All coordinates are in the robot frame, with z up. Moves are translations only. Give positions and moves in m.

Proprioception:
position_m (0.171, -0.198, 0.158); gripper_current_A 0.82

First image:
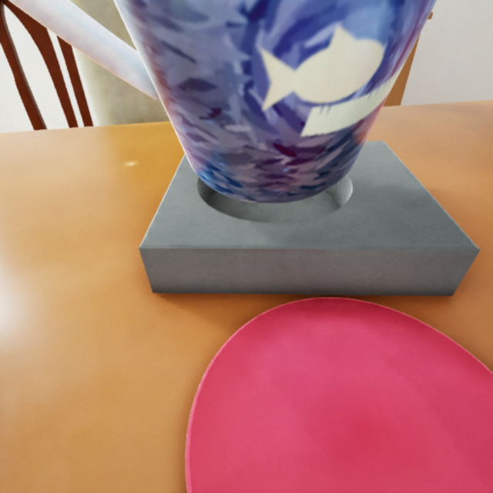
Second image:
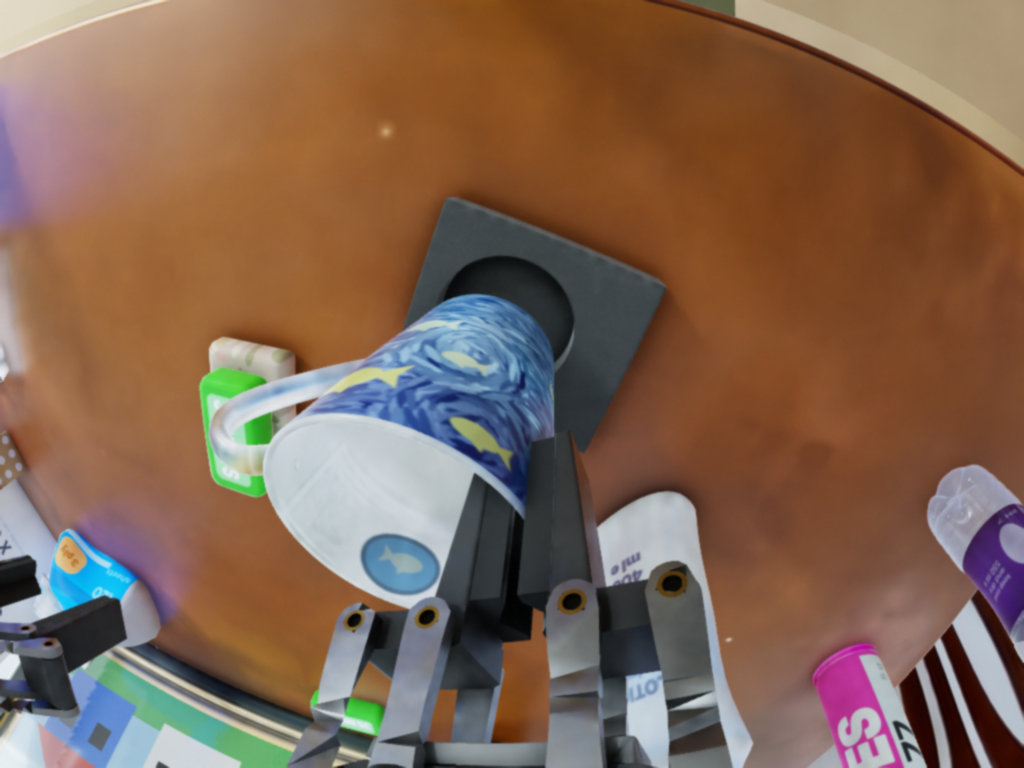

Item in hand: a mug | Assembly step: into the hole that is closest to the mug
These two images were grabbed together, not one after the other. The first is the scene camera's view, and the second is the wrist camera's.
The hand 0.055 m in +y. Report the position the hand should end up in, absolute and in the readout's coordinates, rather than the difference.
(0.171, -0.143, 0.158)
